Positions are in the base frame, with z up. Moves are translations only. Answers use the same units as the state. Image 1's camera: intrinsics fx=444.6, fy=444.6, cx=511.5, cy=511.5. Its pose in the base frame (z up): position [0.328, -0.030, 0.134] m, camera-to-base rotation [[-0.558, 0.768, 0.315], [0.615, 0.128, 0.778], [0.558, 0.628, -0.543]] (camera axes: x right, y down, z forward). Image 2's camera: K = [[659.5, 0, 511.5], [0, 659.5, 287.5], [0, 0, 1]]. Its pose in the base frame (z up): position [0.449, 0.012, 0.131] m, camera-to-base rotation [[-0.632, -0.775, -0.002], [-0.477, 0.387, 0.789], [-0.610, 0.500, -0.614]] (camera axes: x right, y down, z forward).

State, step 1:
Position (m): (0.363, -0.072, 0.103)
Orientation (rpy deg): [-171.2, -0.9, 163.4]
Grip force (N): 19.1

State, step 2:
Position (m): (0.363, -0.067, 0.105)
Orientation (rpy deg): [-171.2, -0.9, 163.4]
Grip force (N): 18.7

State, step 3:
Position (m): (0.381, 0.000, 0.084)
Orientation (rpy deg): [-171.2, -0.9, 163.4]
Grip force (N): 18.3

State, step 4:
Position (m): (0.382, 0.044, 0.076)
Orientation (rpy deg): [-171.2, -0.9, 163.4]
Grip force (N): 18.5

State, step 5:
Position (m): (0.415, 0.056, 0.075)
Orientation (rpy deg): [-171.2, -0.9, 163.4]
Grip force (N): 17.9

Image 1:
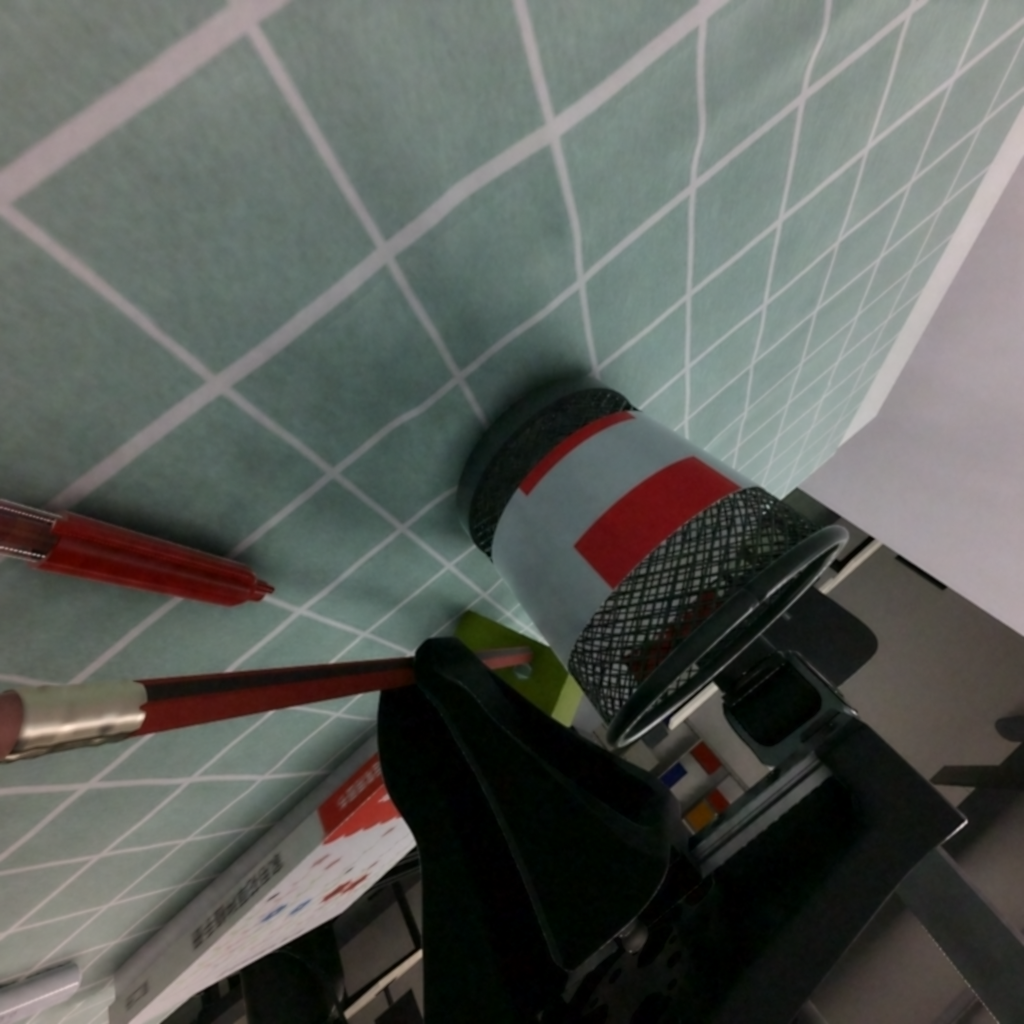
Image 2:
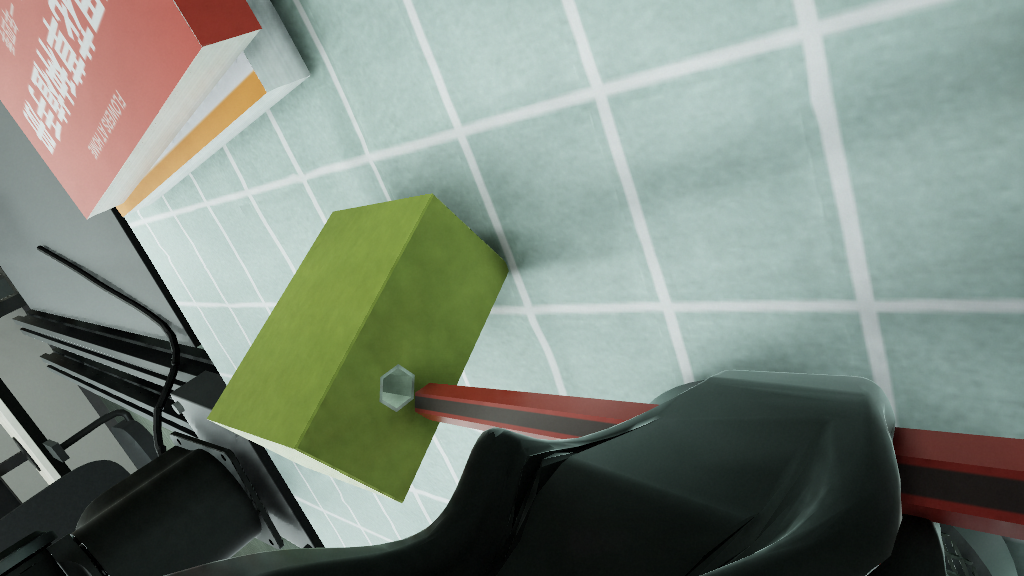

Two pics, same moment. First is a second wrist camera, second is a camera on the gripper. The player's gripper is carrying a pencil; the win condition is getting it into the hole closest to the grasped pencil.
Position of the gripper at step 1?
(0.363, -0.072, 0.103)
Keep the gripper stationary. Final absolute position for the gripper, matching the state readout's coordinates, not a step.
(0.415, 0.056, 0.075)
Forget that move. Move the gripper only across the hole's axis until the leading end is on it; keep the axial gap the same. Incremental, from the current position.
(0.005, -0.002, 0.004)
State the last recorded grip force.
17.9 N
